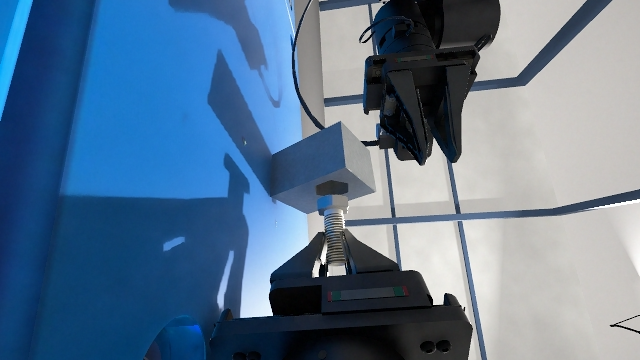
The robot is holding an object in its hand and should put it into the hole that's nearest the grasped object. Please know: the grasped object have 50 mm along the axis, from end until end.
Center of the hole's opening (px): [331, 189]
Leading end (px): [332, 200]
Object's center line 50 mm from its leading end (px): [337, 264]
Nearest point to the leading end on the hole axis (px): [332, 201]
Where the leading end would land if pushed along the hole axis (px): [331, 187]
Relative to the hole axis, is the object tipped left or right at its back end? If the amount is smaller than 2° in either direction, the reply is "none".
none
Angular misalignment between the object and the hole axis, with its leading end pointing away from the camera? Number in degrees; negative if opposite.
-1
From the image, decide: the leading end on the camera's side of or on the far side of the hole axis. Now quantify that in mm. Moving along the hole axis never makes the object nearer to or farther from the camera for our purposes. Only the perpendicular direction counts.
Camera's side, 2.6 mm
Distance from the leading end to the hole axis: 2.6 mm
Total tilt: 2°
